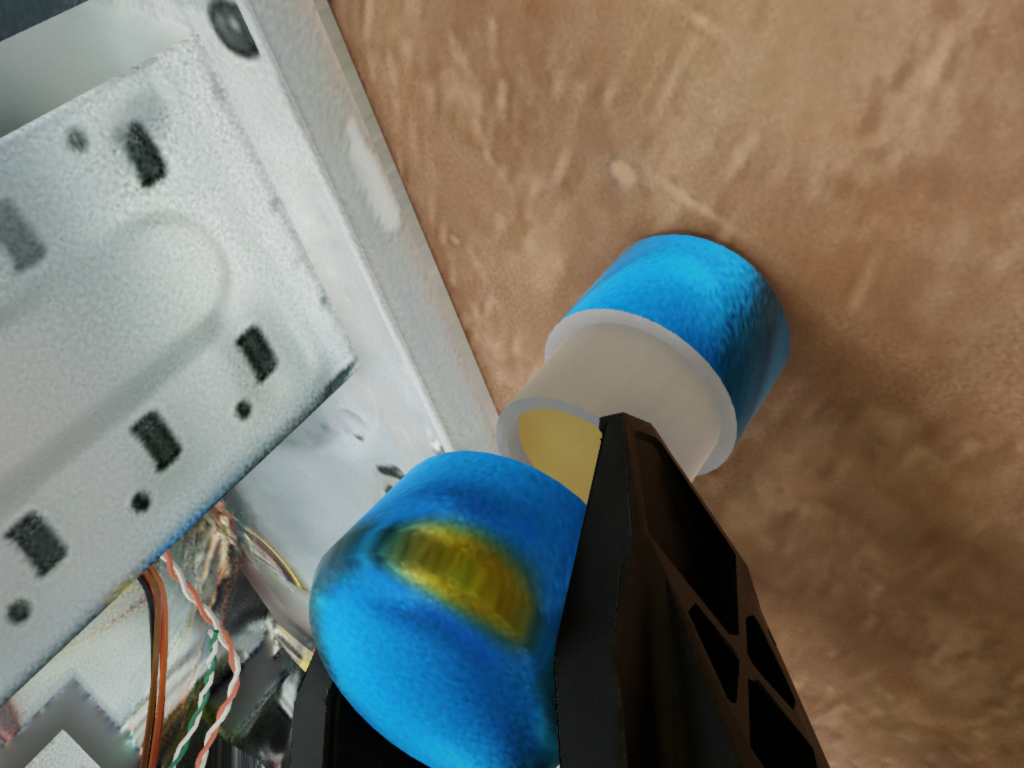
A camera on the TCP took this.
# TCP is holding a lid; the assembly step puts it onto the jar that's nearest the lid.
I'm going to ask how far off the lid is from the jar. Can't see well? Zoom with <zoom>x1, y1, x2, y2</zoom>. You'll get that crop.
<zoom>280, 168, 880, 768</zoom>
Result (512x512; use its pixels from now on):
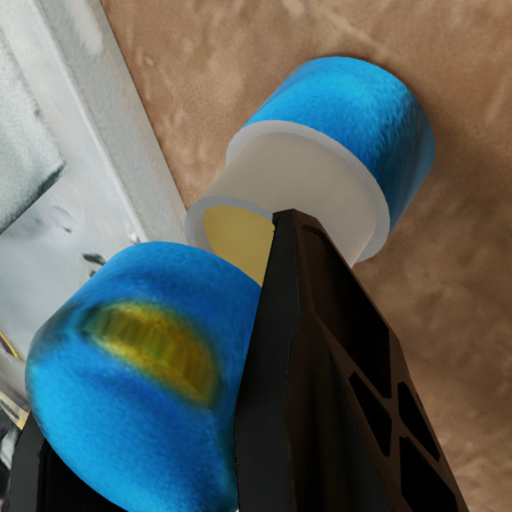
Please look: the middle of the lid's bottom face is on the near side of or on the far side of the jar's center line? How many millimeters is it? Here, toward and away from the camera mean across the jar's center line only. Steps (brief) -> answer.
Leading end at [196, 339], jar at [254, 261]
Gap along the axis ≈ 20.2 mm
Pushed straight on, it lands at [267, 245]
Its miss has a component of 20.9 px to the near side
Scale that way ≈ 3.55 px/mm
Offset = 20.9 / 3.55 = 5.9 mm
Answer: 5.9 mm to the near side
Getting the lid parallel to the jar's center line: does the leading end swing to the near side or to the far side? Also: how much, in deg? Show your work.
If it were straight, the lid would be seen about 64° from end-on
It's seen about 49° from end-on
Its back end leans 64 - 49 = 15° to the near side, so its leading end points to the far side
Answer: 15° to the near side
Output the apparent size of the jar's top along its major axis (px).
170
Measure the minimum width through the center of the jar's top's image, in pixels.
93
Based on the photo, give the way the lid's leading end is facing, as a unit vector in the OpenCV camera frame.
[0.46, -0.46, 0.76]
